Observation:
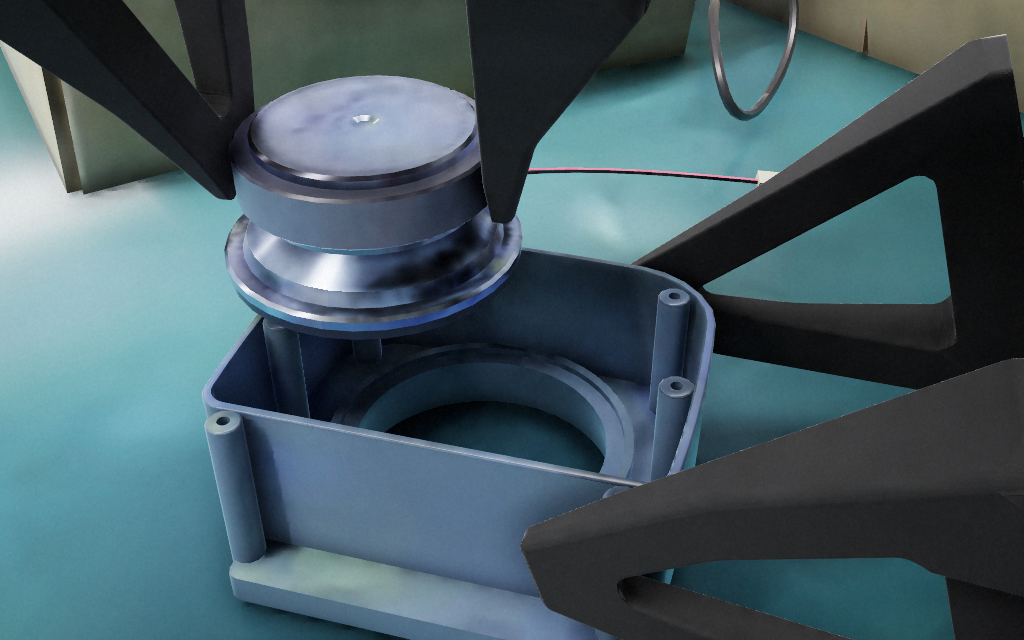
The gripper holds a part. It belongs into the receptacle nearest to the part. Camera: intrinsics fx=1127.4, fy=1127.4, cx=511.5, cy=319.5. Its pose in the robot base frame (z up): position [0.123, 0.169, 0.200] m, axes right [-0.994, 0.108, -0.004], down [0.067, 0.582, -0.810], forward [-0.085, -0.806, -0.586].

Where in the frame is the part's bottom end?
(376, 252)

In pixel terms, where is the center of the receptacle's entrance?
(478, 335)

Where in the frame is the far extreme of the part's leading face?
(376, 182)

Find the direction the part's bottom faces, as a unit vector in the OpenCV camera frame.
[0.01, 0.81, 0.59]

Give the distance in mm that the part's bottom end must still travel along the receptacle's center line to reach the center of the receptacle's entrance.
7 mm

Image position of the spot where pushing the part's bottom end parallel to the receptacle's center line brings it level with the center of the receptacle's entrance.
(379, 283)

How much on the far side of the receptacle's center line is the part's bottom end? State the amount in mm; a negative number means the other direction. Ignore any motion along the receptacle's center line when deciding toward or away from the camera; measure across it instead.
+18

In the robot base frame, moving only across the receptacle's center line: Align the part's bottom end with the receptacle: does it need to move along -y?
no

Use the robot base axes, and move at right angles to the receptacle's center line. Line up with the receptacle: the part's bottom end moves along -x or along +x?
-x

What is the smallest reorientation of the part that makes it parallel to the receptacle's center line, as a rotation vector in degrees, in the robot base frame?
[0, 0, 0]

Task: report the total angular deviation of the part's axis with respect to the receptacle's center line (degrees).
0
